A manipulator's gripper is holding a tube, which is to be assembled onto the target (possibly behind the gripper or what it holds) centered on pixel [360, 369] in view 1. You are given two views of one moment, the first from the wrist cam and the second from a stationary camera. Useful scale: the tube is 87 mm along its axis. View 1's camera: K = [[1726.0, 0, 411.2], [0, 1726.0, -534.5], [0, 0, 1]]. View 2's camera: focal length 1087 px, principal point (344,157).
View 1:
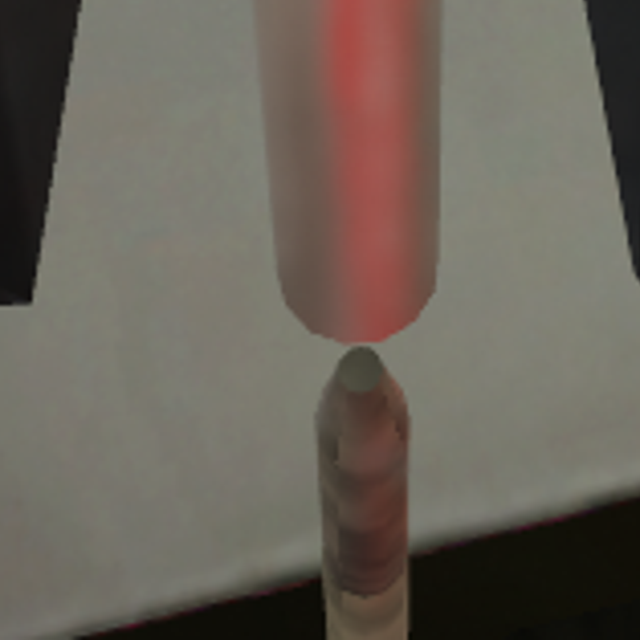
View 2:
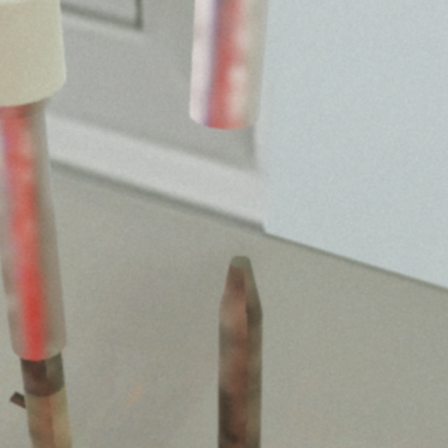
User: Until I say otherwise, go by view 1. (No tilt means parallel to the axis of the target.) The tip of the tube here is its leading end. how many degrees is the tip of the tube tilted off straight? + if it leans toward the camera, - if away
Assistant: +6°
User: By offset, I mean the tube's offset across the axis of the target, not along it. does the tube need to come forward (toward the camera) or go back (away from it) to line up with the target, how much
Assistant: back, 4.7 mm
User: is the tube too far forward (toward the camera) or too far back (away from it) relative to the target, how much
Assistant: too far forward, 4.7 mm
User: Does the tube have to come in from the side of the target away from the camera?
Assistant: No
